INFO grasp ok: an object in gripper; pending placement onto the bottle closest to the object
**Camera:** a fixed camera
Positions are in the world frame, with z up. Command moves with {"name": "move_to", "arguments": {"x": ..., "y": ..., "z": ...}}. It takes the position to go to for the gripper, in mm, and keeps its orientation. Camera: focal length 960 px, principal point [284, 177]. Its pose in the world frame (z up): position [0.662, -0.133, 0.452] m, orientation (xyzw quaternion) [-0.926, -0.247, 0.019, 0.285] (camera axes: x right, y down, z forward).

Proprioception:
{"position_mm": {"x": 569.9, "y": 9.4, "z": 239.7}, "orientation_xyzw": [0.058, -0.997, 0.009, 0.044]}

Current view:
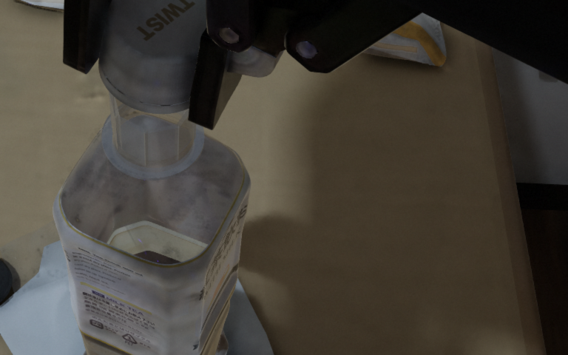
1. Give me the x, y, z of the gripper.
{"x": 569.9, "y": 9.4, "z": 239.7}
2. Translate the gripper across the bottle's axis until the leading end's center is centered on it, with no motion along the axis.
{"name": "move_to", "arguments": {"x": 565.6, "y": 14.3, "z": 239.7}}
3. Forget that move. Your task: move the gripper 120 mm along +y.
{"name": "move_to", "arguments": {"x": 569.9, "y": 129.4, "z": 239.7}}
